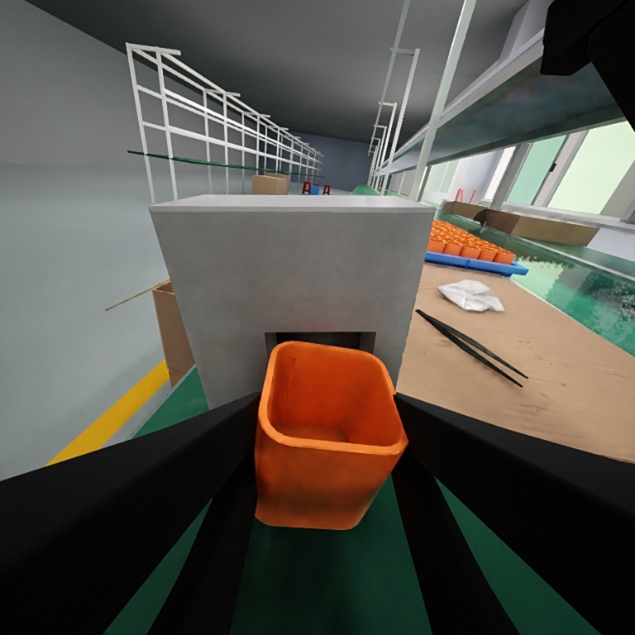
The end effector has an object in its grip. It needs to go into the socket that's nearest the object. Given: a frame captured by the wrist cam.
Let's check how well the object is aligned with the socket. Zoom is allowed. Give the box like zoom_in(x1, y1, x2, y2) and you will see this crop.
zoom_in(170, 300, 460, 590)
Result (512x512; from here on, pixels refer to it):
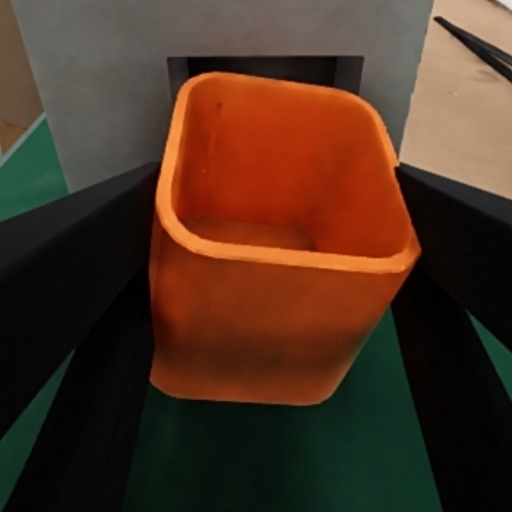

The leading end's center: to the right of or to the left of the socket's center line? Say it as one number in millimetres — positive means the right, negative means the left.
-1

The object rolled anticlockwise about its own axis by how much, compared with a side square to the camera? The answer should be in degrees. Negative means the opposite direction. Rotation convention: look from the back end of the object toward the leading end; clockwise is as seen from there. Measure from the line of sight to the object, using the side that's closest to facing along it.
-13

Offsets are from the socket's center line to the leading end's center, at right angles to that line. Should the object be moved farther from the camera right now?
No

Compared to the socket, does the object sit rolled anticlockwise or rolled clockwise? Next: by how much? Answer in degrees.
clockwise, 11°

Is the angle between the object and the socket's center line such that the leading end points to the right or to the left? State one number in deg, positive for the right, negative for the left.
0

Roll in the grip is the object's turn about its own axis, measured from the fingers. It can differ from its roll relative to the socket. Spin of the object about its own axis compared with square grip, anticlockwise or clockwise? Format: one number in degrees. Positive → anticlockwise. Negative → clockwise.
-11

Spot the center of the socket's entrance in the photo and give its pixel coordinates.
(264, 137)

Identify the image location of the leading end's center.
(260, 154)

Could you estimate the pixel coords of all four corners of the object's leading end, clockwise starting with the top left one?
(202, 67), (356, 89), (306, 223), (179, 209)

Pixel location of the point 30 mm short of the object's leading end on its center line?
(266, 329)

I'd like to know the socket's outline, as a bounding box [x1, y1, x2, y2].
[166, 55, 364, 203]

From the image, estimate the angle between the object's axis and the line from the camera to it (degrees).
45°

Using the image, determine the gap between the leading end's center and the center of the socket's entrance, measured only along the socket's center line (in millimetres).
2 mm

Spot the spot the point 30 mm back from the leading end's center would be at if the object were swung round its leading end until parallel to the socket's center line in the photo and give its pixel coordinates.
(265, 330)

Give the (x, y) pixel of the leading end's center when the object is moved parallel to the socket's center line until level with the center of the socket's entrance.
(260, 145)

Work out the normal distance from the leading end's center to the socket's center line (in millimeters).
2 mm
